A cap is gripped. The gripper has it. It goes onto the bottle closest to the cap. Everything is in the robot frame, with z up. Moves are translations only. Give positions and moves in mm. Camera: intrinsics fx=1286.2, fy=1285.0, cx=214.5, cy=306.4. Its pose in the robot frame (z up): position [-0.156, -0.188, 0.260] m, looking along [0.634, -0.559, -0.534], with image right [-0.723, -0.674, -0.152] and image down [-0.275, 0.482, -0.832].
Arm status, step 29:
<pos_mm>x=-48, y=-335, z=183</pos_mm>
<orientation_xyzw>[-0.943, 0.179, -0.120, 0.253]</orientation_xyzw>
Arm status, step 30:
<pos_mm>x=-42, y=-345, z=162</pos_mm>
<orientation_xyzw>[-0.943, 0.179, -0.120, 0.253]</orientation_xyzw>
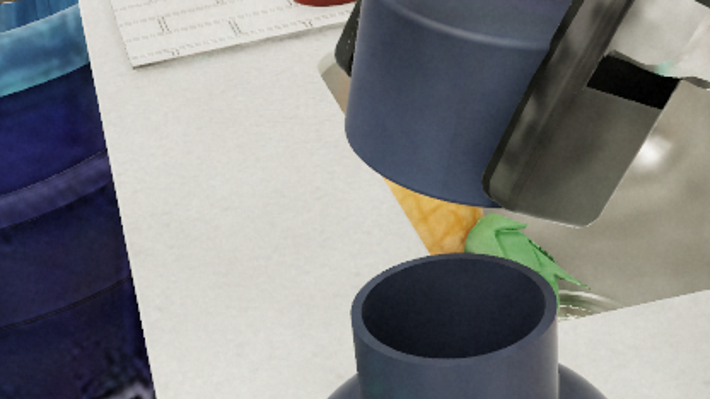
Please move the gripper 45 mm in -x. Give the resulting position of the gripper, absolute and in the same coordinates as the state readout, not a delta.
x=-87, y=-345, z=162
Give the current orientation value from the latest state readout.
[-0.943, 0.179, -0.120, 0.253]
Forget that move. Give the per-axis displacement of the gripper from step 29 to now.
x=6, y=-10, z=-21
